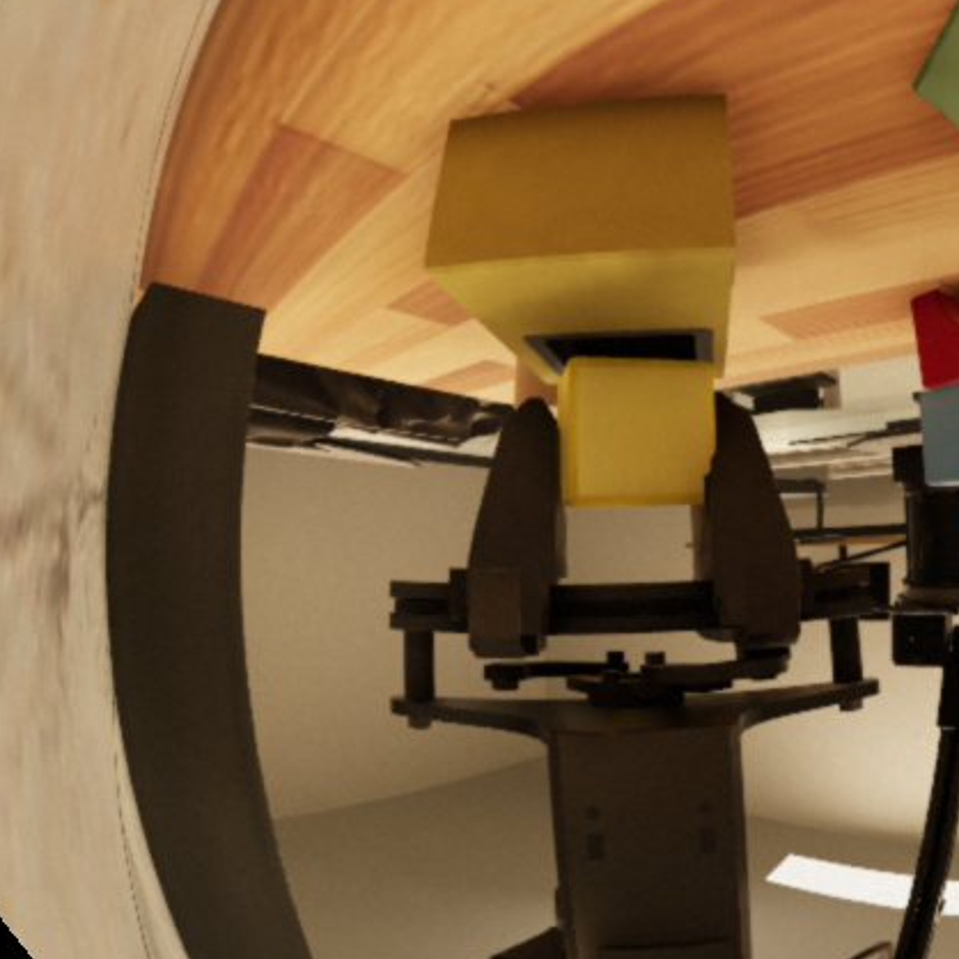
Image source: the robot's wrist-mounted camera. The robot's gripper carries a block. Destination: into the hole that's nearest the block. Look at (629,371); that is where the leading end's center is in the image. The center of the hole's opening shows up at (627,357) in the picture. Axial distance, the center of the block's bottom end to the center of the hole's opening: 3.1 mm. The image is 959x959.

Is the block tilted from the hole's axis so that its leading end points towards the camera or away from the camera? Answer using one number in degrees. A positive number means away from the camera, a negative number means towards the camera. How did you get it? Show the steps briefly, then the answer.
If it were straight, the block would be seen about 75° from end-on
It's seen about 78° from end-on
Its rear end leans 78 - 75 = 3° away from the camera, so its leading end points towards the camera
=> -3

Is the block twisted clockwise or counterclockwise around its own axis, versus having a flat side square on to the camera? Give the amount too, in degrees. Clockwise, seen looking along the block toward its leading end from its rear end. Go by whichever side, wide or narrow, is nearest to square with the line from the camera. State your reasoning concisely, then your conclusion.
Across its leading end, its midline runs from (562,369) to (693,373)
Square to the camera, that would run from (562,372) to (696,370)
So it's rolled about 12° clockwise
=> Clockwise, 12°

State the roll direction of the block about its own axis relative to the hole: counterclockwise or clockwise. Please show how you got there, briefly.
Across its leading end, its midline runs from (562,369) to (693,373)
Matched to the hole, that would run from (564,373) to (696,368)
So it's rolled about 19° clockwise
=> Clockwise

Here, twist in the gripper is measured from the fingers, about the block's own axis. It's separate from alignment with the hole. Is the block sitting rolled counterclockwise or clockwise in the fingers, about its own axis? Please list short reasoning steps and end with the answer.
Across its leading end, its midline runs from (562,369) to (693,373)
Square in the fingers, that would run from (562,371) to (696,370)
So it's rolled about 10° clockwise
=> Clockwise

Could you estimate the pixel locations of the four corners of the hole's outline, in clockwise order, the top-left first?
(542,340), (694,334), (697,373), (574,377)

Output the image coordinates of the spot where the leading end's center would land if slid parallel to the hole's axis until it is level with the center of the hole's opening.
(629,357)

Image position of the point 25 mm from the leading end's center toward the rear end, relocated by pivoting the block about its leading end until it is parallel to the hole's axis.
(629,484)
